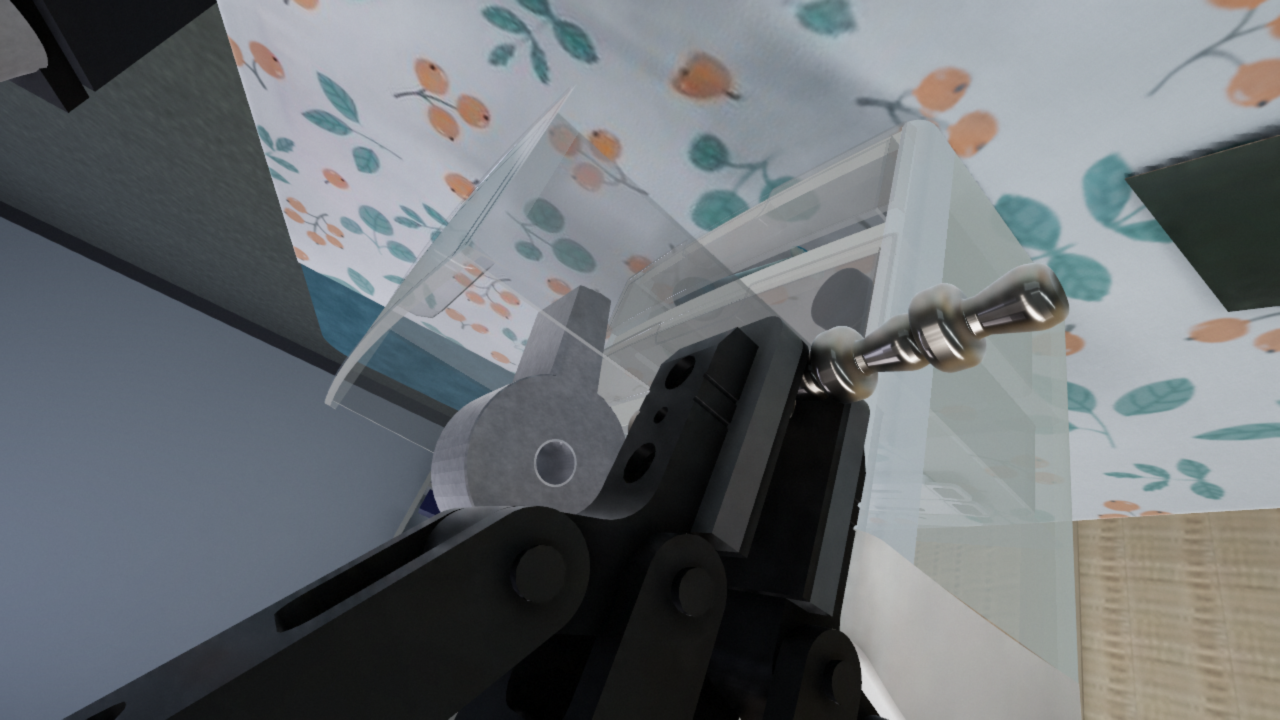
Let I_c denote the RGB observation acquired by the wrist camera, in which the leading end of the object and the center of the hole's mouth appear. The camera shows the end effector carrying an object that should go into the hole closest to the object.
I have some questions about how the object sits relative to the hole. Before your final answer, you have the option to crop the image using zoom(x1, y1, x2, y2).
zoom(490, 350, 730, 590)
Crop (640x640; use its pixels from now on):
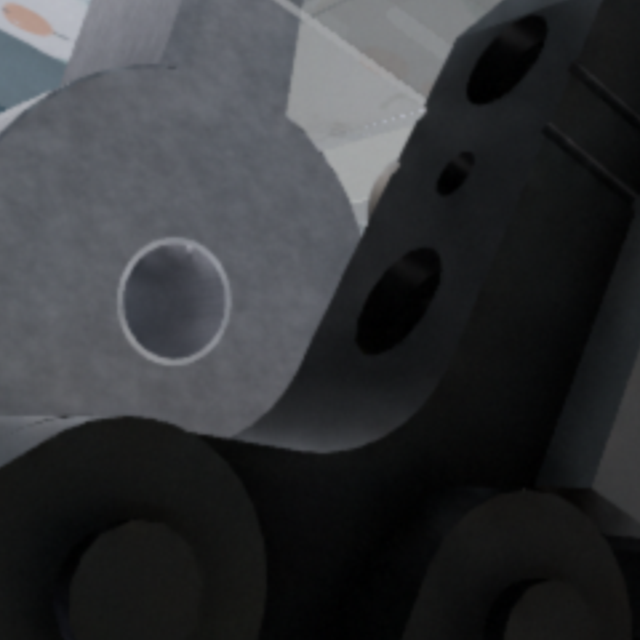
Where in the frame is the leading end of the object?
(415, 227)
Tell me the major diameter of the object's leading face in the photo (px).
143 px
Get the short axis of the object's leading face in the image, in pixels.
106 px
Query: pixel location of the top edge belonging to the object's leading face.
(400, 158)
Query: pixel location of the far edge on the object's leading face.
(467, 221)
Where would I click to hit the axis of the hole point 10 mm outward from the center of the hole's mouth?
(218, 295)
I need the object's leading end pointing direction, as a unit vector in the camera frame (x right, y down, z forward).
[-0.62, 0.32, 0.72]
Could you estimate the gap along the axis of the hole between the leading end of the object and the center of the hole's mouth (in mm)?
49.8 mm
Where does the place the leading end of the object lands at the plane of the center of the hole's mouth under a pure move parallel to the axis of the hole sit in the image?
(152, 271)
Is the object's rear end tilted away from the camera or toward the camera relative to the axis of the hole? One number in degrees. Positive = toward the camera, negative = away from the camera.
-4
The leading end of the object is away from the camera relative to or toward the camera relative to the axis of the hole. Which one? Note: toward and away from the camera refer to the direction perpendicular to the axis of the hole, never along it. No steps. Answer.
Toward
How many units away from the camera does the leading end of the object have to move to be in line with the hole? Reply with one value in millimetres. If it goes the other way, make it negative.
+2.3
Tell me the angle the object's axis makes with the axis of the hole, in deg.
8°
